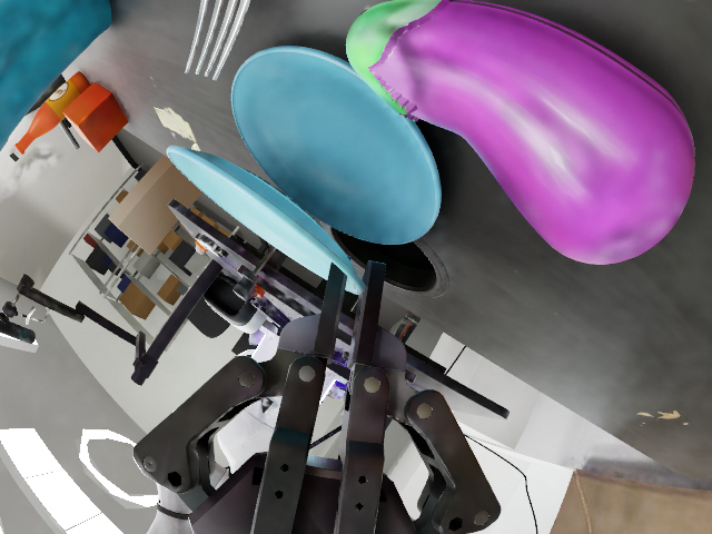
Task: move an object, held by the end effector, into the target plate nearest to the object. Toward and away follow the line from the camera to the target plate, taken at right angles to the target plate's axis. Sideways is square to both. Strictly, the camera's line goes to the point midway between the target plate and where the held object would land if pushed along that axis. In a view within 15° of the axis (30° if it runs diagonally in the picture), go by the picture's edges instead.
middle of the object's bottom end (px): x=277, y=205
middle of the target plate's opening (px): x=320, y=161
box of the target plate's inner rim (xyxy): [235, 54, 430, 238]
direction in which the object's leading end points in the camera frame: [0.54, -0.82, 0.16]
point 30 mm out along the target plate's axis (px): x=272, y=215
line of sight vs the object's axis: 80 degrees
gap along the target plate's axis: 20 mm
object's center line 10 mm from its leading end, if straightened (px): x=262, y=223

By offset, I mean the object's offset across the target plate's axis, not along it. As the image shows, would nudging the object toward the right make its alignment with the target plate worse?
No

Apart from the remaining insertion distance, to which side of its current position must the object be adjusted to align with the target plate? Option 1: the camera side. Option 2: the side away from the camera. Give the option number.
1

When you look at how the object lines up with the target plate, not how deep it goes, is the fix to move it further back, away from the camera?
No

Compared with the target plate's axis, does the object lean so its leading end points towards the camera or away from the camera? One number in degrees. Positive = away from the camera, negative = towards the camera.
-9

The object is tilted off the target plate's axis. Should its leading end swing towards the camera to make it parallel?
no
